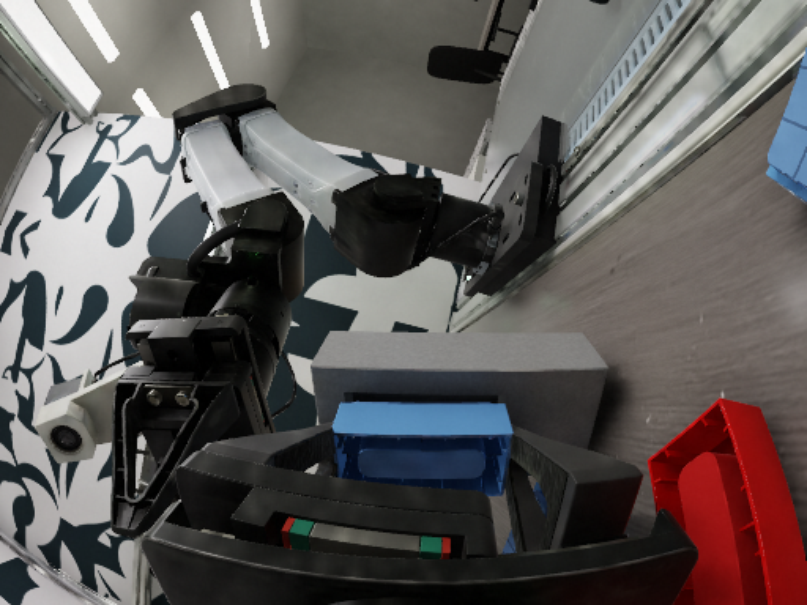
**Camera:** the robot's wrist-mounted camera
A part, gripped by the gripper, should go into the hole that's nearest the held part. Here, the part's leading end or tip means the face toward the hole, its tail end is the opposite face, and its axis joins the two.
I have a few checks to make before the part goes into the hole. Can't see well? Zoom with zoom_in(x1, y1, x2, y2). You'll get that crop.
zoom_in(310, 260, 610, 560)
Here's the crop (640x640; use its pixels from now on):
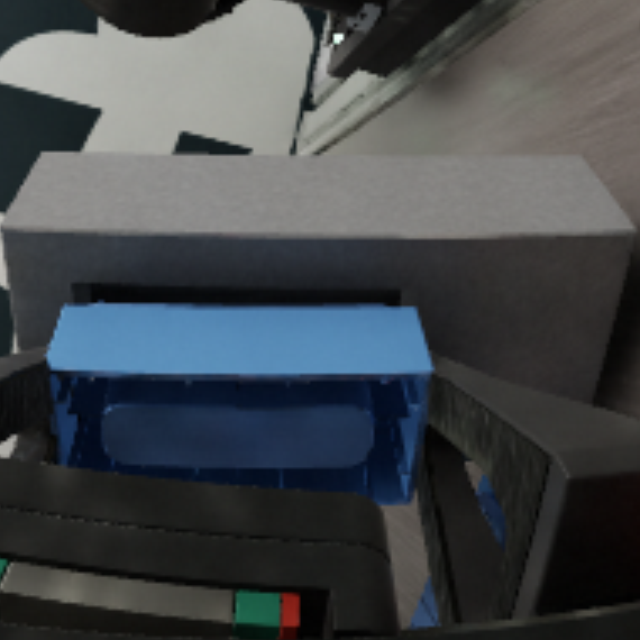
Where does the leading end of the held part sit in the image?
[239, 360]
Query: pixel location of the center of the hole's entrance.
[242, 358]
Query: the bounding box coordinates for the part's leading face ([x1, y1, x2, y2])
[83, 300, 396, 410]
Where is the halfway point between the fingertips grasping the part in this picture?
[241, 384]
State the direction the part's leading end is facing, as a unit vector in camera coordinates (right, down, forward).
[0.06, -0.33, 0.94]
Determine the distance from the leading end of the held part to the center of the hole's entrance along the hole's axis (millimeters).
3.6
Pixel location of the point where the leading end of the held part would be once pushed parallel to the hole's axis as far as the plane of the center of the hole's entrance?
[240, 349]
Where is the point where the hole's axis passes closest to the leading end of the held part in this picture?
[241, 369]
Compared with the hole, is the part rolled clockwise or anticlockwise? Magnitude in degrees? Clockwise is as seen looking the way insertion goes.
0°
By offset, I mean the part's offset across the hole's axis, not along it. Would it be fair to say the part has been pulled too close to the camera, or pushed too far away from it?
pulled
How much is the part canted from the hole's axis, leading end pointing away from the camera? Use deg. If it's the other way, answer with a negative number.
1
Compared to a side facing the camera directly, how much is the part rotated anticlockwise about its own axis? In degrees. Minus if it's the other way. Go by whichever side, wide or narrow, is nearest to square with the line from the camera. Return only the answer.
1
